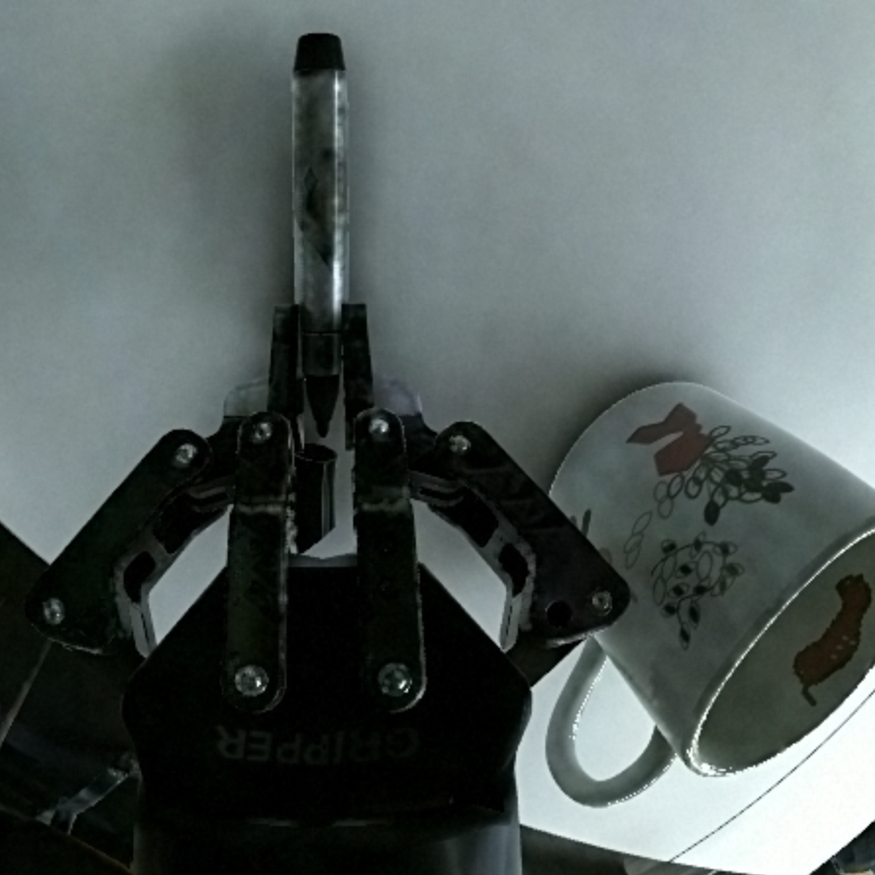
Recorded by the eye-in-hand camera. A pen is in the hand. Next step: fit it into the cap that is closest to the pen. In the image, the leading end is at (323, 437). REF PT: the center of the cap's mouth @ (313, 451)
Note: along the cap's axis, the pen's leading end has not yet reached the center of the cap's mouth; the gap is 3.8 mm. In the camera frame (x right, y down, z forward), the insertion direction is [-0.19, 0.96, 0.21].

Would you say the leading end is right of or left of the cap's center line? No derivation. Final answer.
Right
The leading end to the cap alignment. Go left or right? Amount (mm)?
Left, 2 mm
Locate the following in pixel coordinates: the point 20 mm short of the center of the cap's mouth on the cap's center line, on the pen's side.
(325, 391)
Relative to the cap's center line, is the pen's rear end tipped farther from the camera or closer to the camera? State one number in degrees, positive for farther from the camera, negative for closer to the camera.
-7
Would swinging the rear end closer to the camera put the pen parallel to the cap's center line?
No
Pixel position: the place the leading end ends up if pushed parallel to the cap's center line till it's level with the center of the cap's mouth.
(320, 448)
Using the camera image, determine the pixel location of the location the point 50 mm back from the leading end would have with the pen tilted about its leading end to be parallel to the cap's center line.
(354, 282)
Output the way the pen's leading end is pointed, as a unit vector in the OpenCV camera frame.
[0.01, 0.95, 0.32]
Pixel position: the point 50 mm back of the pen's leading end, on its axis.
(321, 281)
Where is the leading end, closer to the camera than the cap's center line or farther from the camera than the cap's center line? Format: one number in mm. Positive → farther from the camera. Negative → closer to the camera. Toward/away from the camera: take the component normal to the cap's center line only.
4
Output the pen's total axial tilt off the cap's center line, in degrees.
13°
